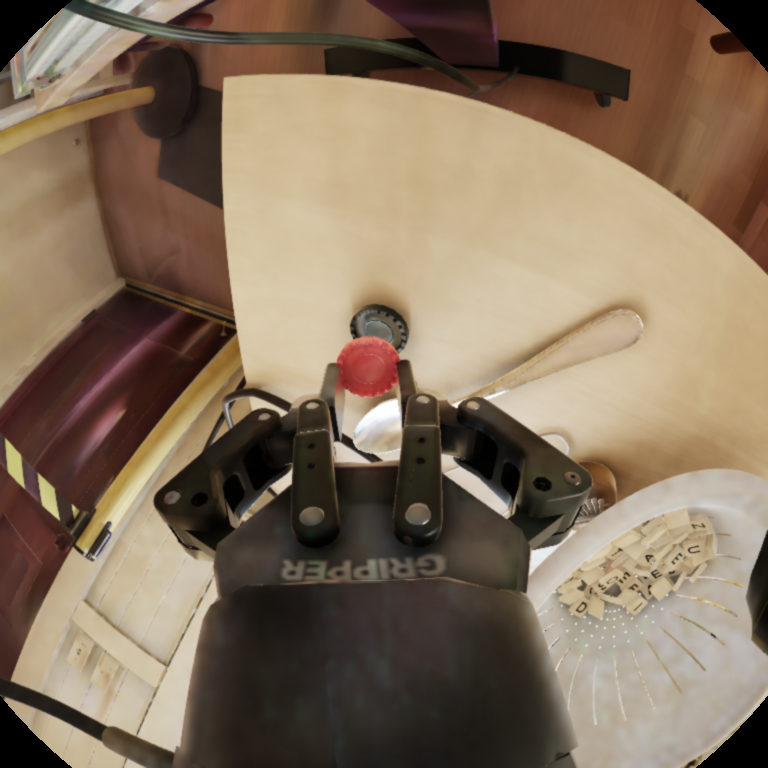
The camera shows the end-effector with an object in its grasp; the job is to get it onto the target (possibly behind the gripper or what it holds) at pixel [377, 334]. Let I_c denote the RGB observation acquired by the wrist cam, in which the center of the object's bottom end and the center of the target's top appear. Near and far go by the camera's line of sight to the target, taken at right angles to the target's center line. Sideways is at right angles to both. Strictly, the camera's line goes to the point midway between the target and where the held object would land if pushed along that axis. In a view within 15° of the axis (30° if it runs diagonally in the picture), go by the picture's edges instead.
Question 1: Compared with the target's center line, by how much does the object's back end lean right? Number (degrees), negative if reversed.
12.6

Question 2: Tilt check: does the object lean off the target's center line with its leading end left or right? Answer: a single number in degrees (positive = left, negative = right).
12.6

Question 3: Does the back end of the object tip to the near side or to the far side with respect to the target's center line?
Near side

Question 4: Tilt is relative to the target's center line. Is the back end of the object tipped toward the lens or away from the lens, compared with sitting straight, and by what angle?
Toward the lens, 23.5°

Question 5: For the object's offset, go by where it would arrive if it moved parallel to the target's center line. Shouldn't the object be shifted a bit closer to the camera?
Yes

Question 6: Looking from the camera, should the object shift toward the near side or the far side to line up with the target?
Near side

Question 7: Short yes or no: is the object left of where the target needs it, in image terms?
No

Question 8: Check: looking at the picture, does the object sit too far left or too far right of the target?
Too far right

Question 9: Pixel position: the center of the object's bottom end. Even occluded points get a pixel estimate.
(368, 365)

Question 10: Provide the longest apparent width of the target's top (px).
61

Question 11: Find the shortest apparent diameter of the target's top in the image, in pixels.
45

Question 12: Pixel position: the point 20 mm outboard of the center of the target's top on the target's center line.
(364, 358)

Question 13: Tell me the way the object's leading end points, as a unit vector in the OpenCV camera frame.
[-0.06, -0.50, 0.87]

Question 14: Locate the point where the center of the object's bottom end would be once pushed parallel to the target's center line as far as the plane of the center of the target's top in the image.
(380, 342)

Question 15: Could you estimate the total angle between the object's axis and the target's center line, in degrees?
26.5
